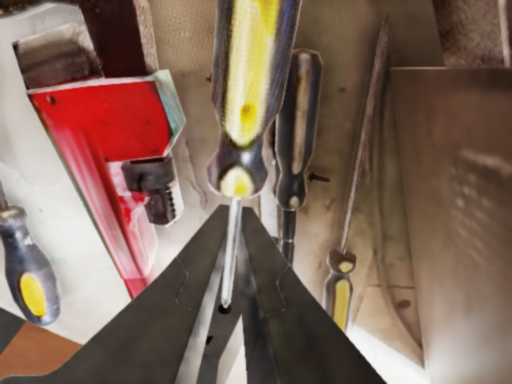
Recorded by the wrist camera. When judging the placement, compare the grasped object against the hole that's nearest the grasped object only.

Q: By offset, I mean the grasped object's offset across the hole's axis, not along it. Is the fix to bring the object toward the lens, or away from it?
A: Away from the lens, 4.6 mm.

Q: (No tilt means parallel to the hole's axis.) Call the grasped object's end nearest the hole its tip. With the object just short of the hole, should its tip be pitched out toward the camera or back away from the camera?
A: Out toward the camera

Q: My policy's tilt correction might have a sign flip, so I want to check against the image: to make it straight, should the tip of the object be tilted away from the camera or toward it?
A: The tip should be tilted toward the camera.
